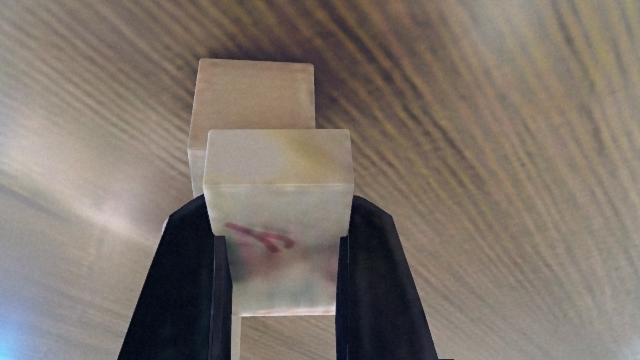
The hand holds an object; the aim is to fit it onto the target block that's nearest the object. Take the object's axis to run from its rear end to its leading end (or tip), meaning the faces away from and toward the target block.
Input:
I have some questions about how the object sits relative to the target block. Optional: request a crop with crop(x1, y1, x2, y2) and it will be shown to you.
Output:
crop(140, 20, 460, 340)
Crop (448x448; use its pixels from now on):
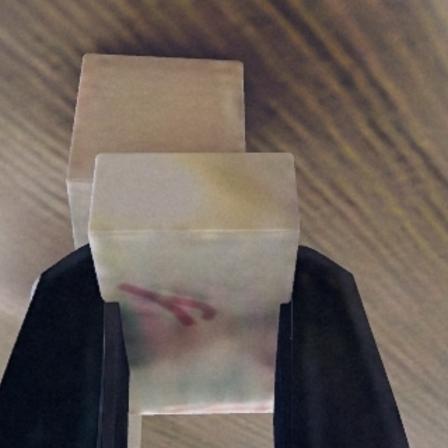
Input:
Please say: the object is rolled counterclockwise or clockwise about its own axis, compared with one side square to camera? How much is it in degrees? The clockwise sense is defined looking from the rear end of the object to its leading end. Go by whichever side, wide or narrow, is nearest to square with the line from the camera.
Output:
counterclockwise, 1 degree
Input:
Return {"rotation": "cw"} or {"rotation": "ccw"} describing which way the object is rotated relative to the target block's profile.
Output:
{"rotation": "ccw"}
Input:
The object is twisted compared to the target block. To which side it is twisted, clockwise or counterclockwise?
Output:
Counterclockwise
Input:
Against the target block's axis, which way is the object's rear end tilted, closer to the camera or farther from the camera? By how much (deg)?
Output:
closer, 1 degree
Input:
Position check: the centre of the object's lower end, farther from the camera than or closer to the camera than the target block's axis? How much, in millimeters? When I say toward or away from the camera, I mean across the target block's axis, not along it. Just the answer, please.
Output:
farther, 5 mm
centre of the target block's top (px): [156, 235]
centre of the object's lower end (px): [199, 264]
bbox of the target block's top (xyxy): [63, 179, 248, 282]
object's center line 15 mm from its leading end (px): [198, 340]
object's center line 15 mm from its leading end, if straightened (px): [198, 341]
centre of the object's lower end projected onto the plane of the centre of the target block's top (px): [199, 254]
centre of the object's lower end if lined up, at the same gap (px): [156, 246]
